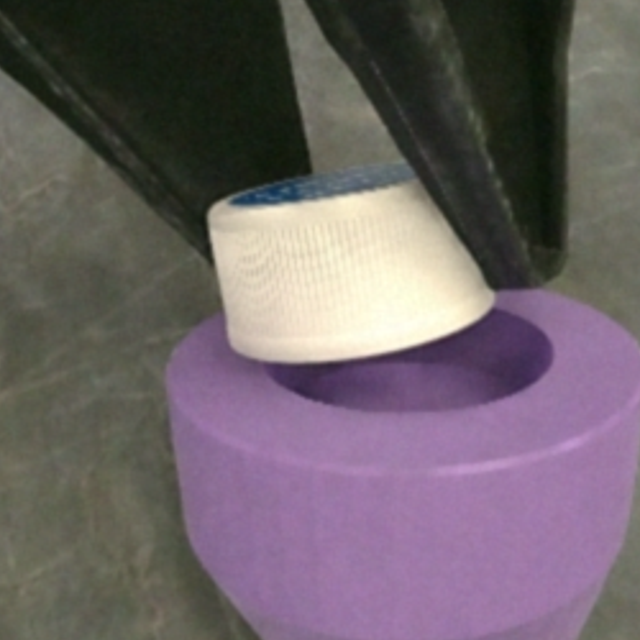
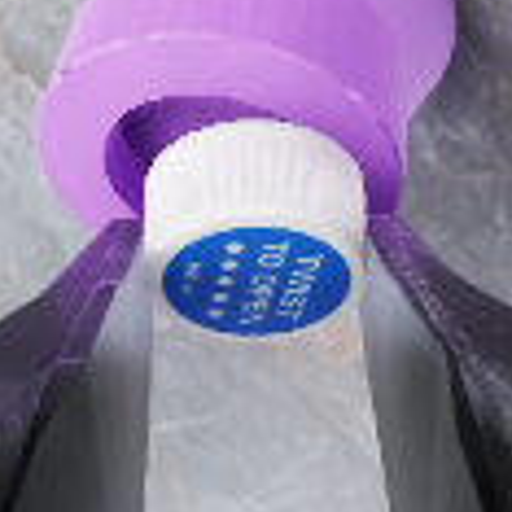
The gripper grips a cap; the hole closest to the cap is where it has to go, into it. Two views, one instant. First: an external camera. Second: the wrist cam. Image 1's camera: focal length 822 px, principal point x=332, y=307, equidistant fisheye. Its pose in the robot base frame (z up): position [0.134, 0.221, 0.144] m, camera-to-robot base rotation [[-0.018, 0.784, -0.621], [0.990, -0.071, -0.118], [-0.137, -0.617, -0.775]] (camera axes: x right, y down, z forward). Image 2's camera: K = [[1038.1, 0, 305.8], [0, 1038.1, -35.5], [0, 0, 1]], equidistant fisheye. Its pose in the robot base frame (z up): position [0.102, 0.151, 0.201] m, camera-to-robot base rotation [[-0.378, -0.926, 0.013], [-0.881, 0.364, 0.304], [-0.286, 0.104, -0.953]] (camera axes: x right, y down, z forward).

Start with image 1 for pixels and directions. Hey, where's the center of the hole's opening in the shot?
x=406, y=345
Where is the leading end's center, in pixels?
x=361, y=315
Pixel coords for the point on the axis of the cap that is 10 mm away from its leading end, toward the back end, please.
x=346, y=230
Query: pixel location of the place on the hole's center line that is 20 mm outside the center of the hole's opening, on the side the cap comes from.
x=404, y=168
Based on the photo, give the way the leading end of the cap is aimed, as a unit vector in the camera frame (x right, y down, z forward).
[0.17, 0.95, 0.25]
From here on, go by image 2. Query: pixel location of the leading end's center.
x=254, y=195
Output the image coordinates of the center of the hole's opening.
x=215, y=177
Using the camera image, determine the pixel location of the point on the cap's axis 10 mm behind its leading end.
x=256, y=251
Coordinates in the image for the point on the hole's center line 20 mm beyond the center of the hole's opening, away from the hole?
x=190, y=290
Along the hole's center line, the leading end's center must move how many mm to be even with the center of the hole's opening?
3 mm
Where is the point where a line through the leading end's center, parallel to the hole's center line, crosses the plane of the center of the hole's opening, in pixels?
x=256, y=182
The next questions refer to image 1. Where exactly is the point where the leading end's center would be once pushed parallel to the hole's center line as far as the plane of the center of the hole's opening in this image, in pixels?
x=362, y=335
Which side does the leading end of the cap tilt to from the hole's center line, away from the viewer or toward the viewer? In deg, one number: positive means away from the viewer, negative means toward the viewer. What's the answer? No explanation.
-5
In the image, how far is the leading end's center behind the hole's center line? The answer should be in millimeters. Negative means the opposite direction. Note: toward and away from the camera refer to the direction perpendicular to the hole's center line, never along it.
3
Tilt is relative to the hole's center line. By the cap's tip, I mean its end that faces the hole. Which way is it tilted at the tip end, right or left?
right
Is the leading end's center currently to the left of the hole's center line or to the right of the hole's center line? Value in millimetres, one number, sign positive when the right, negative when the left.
-5
